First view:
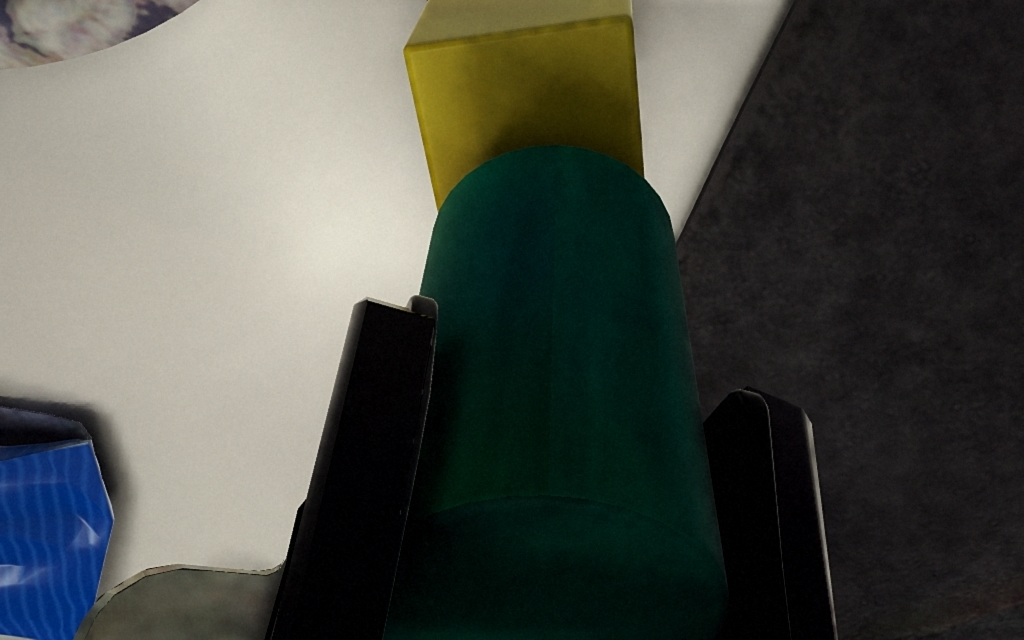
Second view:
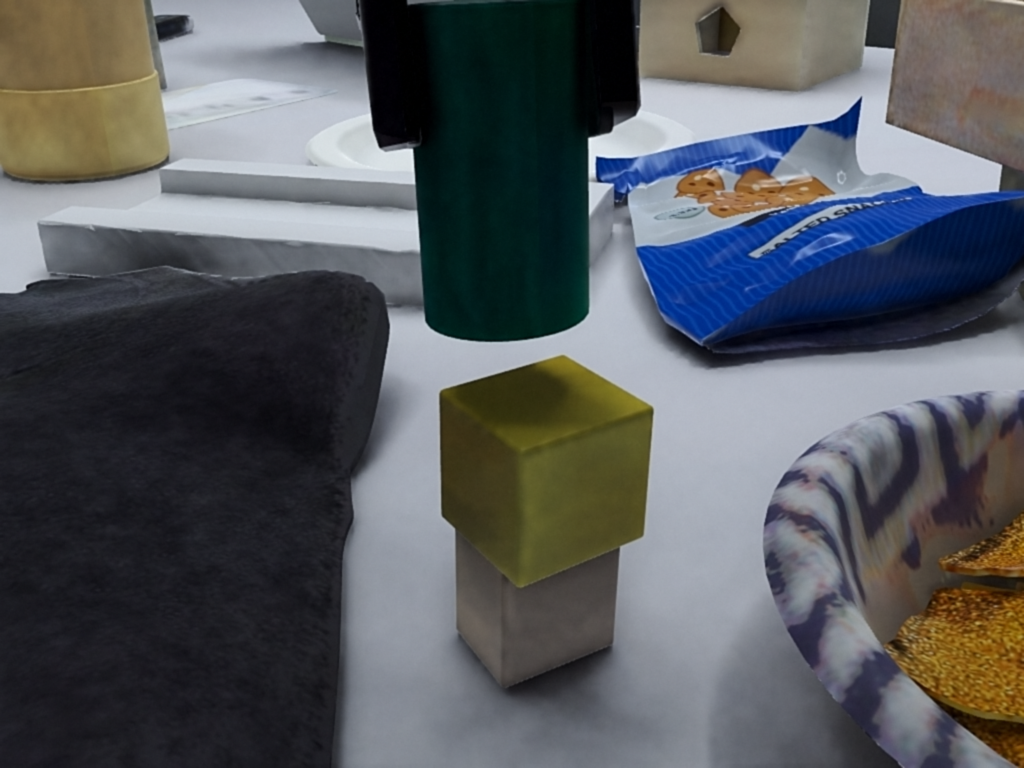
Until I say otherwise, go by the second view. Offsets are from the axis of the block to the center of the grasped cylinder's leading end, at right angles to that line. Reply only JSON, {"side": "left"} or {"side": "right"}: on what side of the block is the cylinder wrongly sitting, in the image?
{"side": "left"}
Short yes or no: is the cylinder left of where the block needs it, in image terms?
Yes
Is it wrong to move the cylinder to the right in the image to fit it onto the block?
No
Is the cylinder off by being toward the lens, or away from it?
Away from the lens, 6.6 mm.
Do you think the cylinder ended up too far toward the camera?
No
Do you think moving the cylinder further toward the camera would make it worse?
No
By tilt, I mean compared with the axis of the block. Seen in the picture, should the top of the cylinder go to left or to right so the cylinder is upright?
right
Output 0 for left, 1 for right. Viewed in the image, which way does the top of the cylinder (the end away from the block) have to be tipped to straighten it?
1
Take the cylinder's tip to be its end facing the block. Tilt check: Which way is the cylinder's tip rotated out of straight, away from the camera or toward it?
The tip is rotated 4° toward the camera.
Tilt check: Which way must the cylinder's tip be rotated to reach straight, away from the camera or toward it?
The tip must be rotated 4° away from the camera.
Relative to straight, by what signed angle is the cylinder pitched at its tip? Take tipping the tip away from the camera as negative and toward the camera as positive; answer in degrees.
+4°
